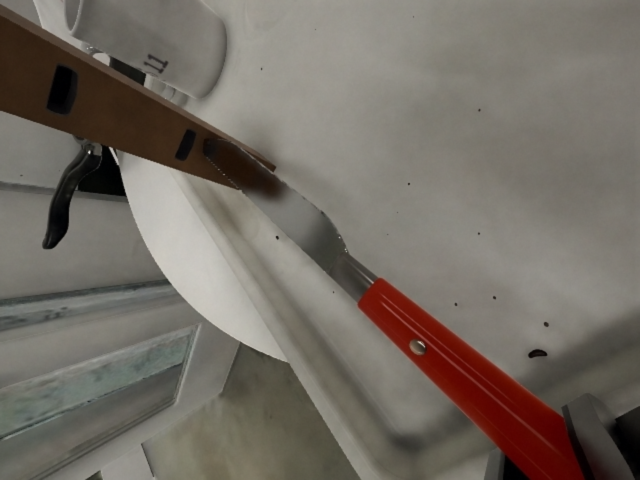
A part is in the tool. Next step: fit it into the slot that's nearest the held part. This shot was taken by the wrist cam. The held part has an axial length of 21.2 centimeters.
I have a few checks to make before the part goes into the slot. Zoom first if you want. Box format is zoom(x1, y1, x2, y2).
zoom(150, 100, 250, 200)
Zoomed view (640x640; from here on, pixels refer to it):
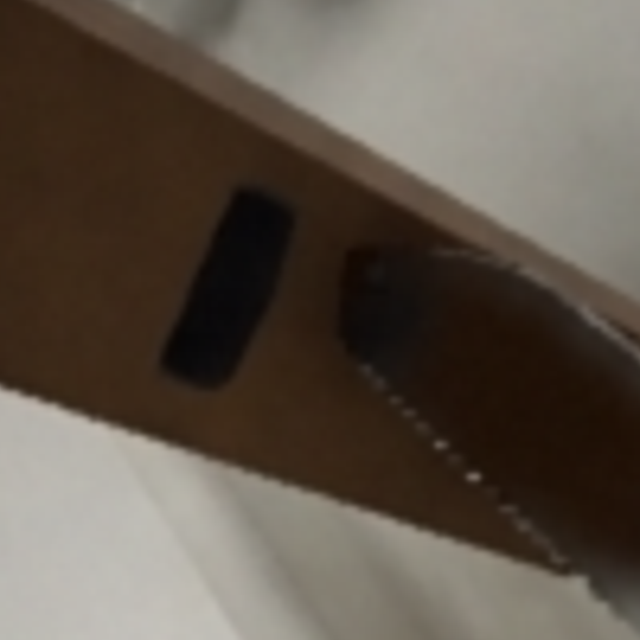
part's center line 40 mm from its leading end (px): [582, 465]

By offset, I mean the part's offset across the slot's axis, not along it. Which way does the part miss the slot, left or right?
right

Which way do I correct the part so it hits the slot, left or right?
left
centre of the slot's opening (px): [233, 292]
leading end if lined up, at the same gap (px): [238, 297]
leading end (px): [348, 263]
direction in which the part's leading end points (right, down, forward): [-0.69, -0.59, 0.42]
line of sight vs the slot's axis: 28°

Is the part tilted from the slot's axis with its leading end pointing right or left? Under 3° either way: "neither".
neither

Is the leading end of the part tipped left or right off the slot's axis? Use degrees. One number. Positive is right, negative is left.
-2
